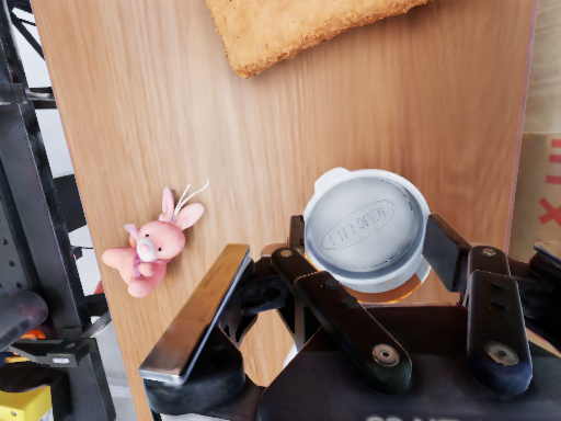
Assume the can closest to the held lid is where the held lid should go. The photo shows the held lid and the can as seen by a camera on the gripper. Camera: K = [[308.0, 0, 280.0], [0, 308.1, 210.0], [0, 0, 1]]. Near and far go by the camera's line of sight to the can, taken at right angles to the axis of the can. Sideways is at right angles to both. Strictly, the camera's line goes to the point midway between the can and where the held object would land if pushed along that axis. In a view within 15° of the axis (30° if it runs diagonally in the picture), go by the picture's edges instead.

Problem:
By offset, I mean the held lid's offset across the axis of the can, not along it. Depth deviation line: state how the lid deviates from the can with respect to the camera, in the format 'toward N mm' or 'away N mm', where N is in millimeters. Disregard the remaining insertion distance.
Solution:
toward 25.1 mm
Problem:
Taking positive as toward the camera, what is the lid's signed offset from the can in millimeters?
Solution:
+25.1 mm
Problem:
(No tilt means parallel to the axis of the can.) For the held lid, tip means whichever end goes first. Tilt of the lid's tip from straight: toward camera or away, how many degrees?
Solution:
Toward, 8°
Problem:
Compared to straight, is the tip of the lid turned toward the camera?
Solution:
Yes
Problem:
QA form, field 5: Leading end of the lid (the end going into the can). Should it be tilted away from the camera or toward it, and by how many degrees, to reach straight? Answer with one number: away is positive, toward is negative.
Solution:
8°
